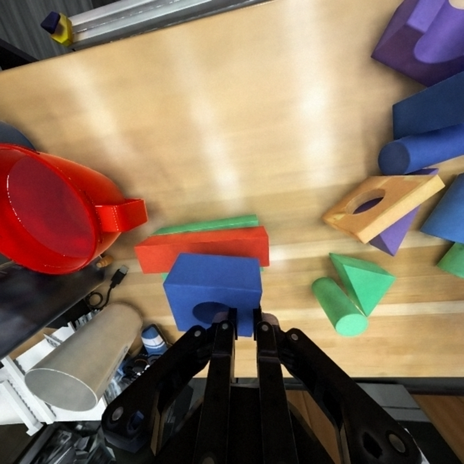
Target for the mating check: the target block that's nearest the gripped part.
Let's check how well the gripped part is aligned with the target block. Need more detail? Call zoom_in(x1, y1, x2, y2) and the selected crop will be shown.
zoom_in(70, 80, 340, 350)
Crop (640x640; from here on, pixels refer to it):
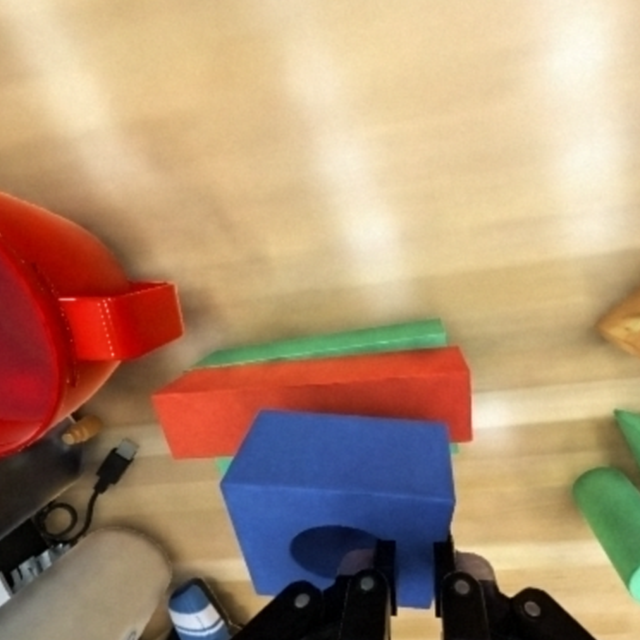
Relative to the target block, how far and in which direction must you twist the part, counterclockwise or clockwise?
Twist it 10° counterclockwise.
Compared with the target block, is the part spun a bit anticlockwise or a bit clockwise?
clockwise
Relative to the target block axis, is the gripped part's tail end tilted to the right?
yes
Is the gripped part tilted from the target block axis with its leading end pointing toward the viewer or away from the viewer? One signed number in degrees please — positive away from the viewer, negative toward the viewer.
-13
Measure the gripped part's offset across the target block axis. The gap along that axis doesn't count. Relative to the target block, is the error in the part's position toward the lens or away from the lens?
Away from the lens
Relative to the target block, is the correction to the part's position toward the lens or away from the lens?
Toward the lens
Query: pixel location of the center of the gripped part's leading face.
(353, 475)
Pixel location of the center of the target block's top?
(309, 420)
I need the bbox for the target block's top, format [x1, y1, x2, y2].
[148, 370, 473, 462]
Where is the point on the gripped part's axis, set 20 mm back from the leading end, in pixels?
(347, 515)
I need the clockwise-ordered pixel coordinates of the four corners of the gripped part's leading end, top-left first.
(259, 407), (448, 421), (428, 528), (281, 517)
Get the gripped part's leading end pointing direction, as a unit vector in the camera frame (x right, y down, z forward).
[0.06, -0.55, 0.83]
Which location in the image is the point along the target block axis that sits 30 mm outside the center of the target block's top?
(289, 458)
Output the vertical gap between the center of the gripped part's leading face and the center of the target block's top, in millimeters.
11
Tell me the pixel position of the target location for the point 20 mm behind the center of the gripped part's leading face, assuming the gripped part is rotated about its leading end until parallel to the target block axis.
(346, 507)
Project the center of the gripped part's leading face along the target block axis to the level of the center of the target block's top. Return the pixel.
(357, 460)
